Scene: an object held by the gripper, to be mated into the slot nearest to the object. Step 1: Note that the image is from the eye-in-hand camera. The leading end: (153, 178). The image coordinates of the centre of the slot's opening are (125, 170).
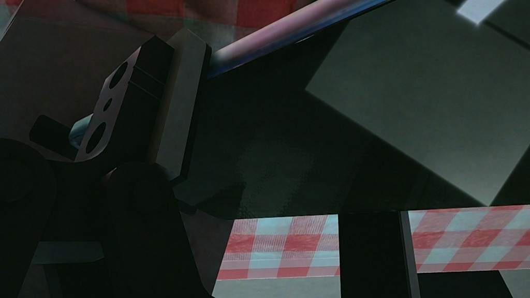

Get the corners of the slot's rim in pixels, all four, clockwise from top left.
(40, 112), (201, 195), (194, 217), (26, 138)

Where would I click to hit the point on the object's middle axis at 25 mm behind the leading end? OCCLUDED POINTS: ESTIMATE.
(186, 171)

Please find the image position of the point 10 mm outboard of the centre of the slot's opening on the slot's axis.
(135, 168)

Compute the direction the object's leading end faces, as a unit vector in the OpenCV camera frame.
[-0.66, 0.15, 0.73]

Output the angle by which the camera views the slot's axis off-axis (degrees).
25

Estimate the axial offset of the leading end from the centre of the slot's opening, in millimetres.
16.6

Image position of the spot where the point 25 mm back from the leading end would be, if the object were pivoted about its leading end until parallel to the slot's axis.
(186, 172)

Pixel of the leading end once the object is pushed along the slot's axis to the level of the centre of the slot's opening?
(135, 181)

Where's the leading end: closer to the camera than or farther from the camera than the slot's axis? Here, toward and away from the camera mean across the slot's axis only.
Farther

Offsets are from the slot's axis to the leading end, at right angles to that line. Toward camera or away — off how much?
3.7 mm away from the camera.

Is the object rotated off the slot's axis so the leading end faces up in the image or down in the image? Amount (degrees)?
1° down

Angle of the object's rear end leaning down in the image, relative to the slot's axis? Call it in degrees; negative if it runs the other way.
-1
